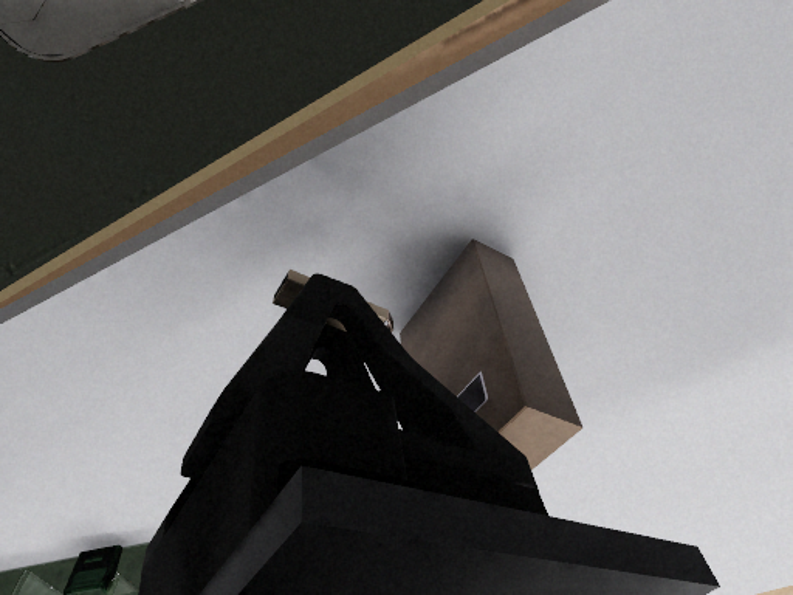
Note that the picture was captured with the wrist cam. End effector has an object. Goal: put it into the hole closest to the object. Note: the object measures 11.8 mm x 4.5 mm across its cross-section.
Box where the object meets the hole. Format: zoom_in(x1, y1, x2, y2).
zoom_in(220, 170, 530, 480)
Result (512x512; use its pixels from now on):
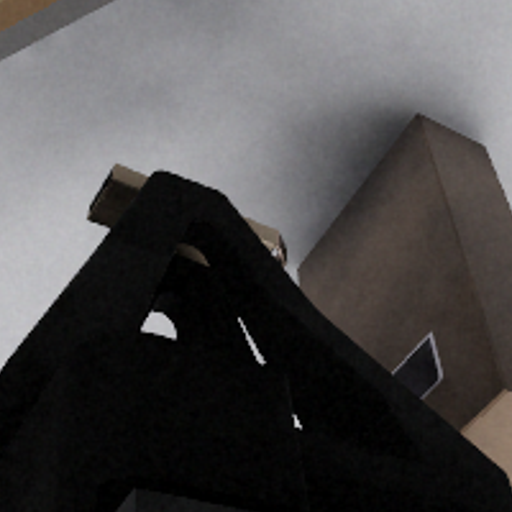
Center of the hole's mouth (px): x=406, y=385
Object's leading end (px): x=280, y=263
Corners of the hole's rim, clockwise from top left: x=429, y=335, x=439, y=378, x=384, y=434, x=377, y=391
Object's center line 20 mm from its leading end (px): x=188, y=226
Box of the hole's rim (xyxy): [377, 335, 439, 434]
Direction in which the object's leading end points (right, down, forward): [0.85, 0.37, 0.37]
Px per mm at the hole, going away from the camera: 2.9
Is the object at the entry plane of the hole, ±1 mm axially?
No
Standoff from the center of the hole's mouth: 26.7 mm
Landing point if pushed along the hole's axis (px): x=393, y=308
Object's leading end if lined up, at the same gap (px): x=284, y=341
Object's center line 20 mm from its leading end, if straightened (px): x=187, y=227
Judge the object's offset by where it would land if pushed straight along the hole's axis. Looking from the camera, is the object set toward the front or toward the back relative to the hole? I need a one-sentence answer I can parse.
It is set toward the back.
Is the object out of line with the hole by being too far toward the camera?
No
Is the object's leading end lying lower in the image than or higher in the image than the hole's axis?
Higher
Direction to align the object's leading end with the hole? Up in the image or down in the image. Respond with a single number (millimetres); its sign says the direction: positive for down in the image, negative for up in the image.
+13.2
